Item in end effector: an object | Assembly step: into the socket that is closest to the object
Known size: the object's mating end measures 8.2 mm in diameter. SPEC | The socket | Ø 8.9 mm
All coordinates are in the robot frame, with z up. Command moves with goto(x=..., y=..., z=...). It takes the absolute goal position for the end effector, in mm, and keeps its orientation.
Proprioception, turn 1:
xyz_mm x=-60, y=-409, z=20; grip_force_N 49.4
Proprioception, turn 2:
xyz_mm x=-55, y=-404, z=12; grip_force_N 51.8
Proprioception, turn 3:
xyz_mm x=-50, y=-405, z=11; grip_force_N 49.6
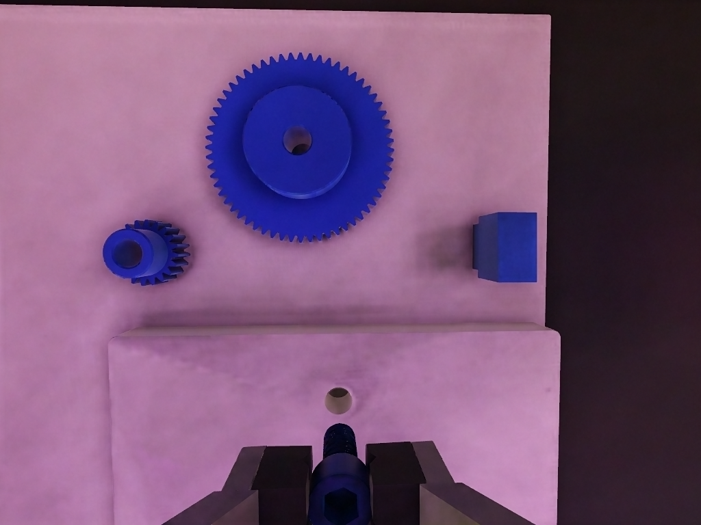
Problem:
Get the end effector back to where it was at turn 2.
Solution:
goto(x=-55, y=-404, z=12)
